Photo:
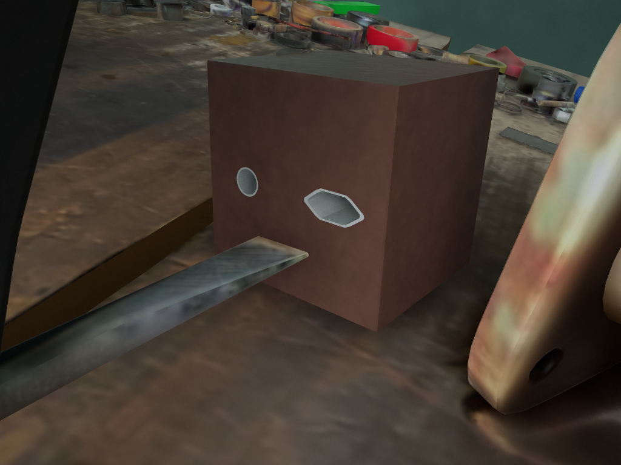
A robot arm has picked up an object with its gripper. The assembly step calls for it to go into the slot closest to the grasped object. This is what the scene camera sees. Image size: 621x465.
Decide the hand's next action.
Move the object 3.9 mm toward the top of the picture and 3.4 mm further from the camera. Then push it straight in.

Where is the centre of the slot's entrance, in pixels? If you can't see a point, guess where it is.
(332, 208)

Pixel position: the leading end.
(282, 246)

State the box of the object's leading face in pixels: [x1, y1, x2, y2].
[257, 235, 308, 257]

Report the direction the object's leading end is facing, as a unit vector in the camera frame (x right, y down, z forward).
[0.62, -0.31, 0.72]

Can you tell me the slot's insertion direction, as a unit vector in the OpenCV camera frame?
[0.63, -0.28, 0.72]

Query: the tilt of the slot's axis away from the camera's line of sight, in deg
41

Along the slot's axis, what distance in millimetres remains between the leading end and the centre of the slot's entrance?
26.9 mm

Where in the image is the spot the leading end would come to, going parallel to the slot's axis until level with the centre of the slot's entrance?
(346, 217)
